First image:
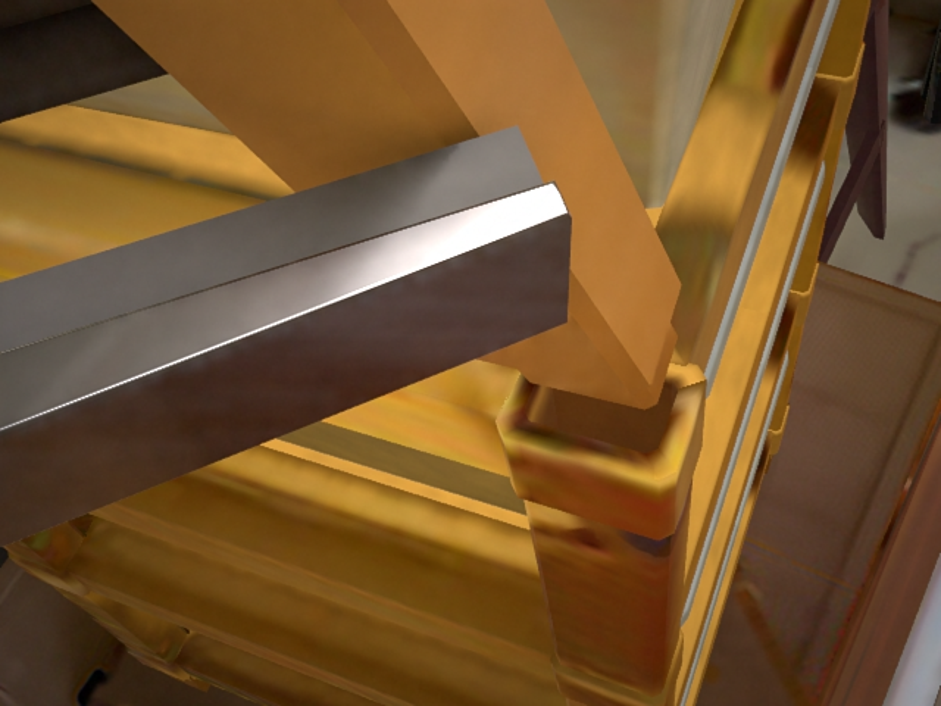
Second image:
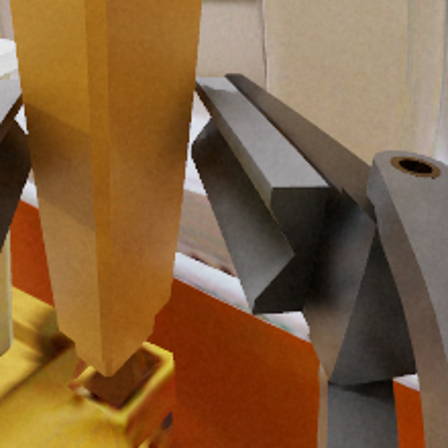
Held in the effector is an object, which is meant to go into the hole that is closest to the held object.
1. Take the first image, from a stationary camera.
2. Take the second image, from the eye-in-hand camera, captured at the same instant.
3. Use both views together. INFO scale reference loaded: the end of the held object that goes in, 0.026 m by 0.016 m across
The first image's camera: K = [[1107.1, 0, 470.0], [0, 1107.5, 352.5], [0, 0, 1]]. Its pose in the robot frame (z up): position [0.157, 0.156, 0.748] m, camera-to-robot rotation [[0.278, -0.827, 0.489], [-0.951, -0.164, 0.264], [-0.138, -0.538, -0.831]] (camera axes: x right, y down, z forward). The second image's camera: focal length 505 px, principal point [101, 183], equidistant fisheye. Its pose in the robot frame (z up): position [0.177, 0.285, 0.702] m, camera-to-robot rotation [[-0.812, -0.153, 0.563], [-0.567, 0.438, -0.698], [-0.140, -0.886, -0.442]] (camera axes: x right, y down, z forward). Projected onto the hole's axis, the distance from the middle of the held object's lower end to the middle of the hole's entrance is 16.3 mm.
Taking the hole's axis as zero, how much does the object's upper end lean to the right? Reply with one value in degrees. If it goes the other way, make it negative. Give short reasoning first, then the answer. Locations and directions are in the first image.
Leading end at [599, 354]
50 mm back along its center line: [510, 236]
If it were straight, that would be at [585, 168]
The difference has a component of 78.9 px to the left
At about 7.01 px/mm, that's 78.9 / 7.01 = 11.3 mm
Its upper end leans asin(11.3 / 50) = 13° that way, so its leading end points to the right
Answer: -13

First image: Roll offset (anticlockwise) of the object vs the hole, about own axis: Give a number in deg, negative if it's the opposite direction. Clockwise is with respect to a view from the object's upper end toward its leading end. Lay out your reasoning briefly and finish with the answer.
Across its leading end, its midline runs from [586, 395] to [612, 314]
Matched to the hole, that would run from [587, 395] to [611, 314]
So it's rolled about 1° clockwise
Answer: -1

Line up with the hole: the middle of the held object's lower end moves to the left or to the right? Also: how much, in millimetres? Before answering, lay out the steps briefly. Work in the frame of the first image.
Leading end at [599, 354], hole at [600, 400]
Gap along the axis ≈ 16.3 mm
Pushed straight in, it lands at [602, 399]
Its miss has a component of 2.0 px to the right
Scale that way ≈ 5.2 px/mm
Offset = 2.0 / 5.2 = 0.4 mm
Answer: left, 0.4 mm

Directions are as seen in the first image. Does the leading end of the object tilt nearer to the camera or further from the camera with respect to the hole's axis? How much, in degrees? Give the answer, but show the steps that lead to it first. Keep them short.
Leading end at [599, 354]
50 mm back along its center line: [510, 236]
If it were straight, that would be at [585, 168]
The difference has a component of 51.2 px nearer to the camera
At about 5.36 px/mm, that's 51.2 / 5.36 = 9.6 mm
Its upper end leans asin(9.6 / 50) = 11° that way, so its leading end points further from the camera
Answer: further, 11°

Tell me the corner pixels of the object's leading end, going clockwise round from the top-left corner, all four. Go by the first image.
[547, 301], [680, 328], [654, 412], [521, 380]

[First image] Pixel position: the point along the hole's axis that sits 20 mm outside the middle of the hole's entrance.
[596, 343]

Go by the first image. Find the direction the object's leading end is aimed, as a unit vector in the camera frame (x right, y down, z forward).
[0.35, 0.34, 0.87]

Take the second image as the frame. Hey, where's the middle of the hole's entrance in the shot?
[120, 372]

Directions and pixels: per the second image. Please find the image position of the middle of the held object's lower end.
[115, 341]

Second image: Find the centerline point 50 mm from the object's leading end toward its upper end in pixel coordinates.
[114, 250]

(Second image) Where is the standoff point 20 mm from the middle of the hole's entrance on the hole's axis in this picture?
[113, 334]

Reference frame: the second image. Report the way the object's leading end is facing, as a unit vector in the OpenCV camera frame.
[0.02, 0.74, 0.67]

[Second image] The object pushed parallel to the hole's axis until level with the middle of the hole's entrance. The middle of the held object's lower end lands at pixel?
[120, 371]

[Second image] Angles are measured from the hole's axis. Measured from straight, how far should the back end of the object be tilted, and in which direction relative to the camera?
17°, away from the camera

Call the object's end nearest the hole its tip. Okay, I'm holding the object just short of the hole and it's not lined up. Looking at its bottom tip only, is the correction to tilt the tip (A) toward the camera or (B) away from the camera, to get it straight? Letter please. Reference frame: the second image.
A
